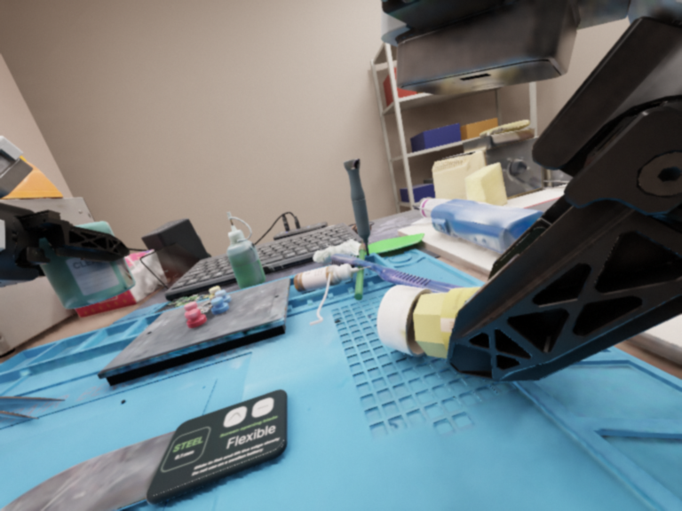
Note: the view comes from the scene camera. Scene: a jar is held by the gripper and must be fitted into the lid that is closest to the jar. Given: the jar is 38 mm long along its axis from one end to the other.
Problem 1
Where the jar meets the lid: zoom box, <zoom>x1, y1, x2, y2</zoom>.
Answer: <zoom>350, 240, 490, 380</zoom>
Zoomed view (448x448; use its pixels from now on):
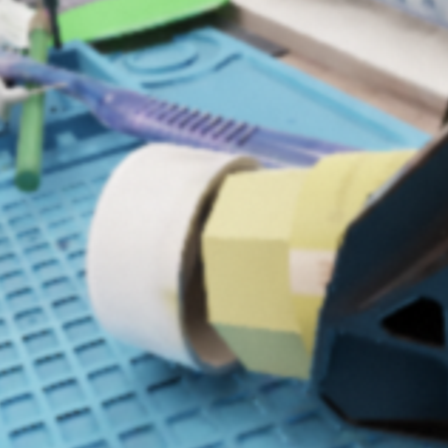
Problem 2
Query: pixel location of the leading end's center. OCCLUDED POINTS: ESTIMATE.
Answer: (258, 265)
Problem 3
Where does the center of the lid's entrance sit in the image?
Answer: (235, 264)
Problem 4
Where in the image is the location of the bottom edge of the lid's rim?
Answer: (215, 366)
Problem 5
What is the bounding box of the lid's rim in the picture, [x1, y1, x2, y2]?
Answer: [182, 165, 280, 366]
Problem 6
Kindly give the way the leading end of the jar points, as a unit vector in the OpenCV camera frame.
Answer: [-0.65, 0.14, 0.75]
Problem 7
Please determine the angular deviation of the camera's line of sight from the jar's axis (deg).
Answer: 59
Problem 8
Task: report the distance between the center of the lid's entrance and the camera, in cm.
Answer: 14.6 cm
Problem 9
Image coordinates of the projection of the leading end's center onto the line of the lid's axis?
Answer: (265, 272)
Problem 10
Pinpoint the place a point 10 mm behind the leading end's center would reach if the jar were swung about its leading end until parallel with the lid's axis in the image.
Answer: (323, 281)
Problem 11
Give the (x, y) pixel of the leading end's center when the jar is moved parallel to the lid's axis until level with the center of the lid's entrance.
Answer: (227, 257)
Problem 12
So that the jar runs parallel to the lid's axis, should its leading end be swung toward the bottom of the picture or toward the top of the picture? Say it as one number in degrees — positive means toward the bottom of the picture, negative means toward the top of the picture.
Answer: -10
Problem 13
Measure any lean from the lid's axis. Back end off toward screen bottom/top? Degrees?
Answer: Toward screen top, 10°
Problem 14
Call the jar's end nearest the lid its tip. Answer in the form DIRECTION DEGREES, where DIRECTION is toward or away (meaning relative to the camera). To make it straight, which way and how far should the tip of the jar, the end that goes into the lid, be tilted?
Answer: toward 7
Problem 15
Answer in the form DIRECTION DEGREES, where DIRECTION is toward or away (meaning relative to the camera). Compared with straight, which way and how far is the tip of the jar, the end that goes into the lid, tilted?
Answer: away 7
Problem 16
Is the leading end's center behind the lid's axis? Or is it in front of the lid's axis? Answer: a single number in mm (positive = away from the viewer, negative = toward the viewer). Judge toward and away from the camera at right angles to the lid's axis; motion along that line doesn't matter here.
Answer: -3.0
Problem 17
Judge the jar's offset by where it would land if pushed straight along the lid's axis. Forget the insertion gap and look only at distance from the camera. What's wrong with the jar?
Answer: Too close to the camera.
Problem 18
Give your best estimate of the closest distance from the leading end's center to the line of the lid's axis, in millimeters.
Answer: 3.1
